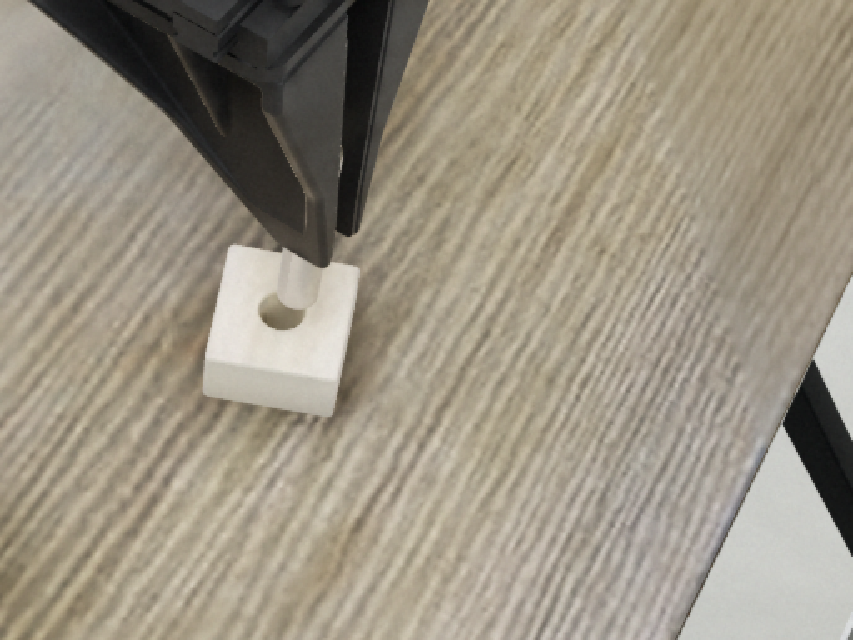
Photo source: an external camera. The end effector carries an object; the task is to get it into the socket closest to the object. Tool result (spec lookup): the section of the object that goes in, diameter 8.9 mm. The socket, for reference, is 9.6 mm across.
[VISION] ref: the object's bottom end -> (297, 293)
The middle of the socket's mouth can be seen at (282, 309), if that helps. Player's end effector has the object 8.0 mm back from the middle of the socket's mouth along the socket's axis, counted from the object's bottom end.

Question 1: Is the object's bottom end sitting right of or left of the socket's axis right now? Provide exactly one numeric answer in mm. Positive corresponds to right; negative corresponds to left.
+2.9

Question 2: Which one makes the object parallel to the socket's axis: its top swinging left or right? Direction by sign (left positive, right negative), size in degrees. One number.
+1

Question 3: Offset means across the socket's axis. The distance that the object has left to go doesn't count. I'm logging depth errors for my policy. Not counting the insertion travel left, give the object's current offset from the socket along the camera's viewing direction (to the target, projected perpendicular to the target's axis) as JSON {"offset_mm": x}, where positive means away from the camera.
{"offset_mm": -1.0}

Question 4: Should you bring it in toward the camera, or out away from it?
Out away from it

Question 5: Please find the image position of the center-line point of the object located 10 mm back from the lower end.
(301, 266)

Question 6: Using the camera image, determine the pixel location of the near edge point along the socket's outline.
(279, 328)

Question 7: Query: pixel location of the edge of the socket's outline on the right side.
(305, 312)

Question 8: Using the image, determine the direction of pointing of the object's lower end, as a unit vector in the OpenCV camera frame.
[-0.12, 0.55, 0.83]

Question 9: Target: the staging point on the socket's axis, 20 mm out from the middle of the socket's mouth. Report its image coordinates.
(287, 254)

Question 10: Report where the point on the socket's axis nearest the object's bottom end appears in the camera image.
(284, 288)

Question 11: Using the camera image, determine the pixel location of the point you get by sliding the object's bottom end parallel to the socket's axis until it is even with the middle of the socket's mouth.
(294, 314)

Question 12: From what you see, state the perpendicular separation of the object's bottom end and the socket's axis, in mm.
3.0 mm

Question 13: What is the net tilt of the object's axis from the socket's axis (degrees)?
1°
